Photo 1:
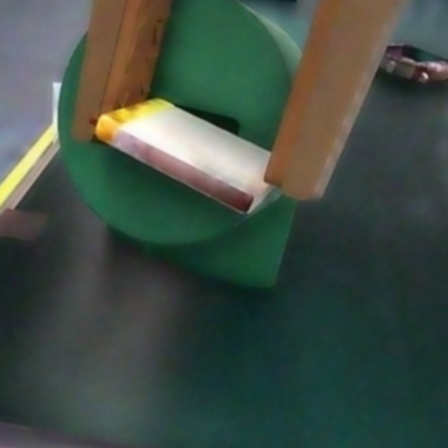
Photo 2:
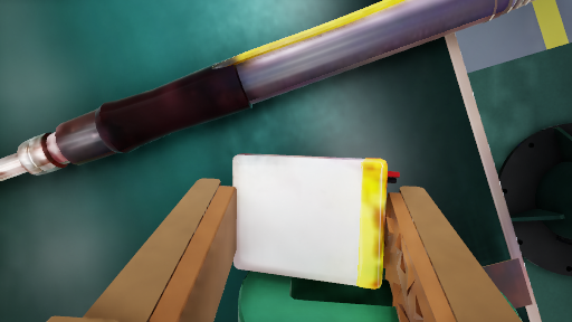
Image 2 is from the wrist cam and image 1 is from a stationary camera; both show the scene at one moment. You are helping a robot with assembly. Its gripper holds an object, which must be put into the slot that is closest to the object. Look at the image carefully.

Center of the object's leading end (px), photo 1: [218, 136]
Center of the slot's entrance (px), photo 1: [161, 121]
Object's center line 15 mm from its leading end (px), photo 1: [185, 159]
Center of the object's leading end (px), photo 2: [304, 276]
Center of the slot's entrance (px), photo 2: [372, 291]
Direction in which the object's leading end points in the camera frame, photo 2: [-0.03, 1.00, 0.06]
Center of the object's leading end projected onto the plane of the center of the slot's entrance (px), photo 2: [304, 287]
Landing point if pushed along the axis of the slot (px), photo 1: [222, 136]

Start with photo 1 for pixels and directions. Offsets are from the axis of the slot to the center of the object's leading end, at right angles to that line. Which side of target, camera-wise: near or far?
Near.

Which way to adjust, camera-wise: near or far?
Far.

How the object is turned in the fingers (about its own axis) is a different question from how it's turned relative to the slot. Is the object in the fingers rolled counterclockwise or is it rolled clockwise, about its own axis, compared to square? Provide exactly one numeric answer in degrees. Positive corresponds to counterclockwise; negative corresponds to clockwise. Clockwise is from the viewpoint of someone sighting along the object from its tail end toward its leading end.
-12.2

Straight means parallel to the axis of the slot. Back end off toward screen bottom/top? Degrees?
Toward screen bottom, 11.8°

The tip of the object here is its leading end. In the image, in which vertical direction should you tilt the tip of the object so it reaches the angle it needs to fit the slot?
Down

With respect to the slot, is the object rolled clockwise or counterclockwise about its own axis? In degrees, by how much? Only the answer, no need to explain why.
Clockwise, 11.6°

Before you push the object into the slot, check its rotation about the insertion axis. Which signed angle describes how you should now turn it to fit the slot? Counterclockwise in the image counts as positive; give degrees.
+11.6°

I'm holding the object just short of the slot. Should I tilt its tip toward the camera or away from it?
Away from the camera.

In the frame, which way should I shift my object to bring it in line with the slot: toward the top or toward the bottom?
top

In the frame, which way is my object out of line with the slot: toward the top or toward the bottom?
bottom
